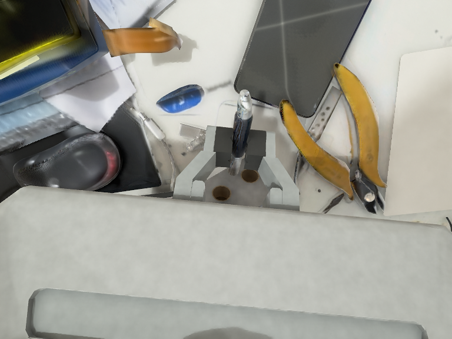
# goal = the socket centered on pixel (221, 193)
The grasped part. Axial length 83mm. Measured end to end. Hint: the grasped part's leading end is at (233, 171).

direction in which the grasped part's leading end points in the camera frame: [-0.03, 0.42, 0.91]
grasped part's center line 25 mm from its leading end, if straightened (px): (235, 150)
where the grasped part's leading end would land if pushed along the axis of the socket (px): (231, 181)
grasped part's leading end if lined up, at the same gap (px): (222, 183)
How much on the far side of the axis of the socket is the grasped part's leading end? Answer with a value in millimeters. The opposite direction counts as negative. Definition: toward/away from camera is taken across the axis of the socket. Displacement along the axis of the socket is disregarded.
+10.9
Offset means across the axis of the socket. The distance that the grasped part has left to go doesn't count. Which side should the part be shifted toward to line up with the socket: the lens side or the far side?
the lens side
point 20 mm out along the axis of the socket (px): (222, 179)
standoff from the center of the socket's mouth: 14.0 mm
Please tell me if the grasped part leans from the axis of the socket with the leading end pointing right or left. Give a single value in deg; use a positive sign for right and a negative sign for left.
0
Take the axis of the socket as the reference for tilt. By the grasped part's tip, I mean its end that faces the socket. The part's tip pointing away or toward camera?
away
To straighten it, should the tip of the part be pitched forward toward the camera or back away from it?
The tip should be pitched forward toward the camera.
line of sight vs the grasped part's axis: 24°
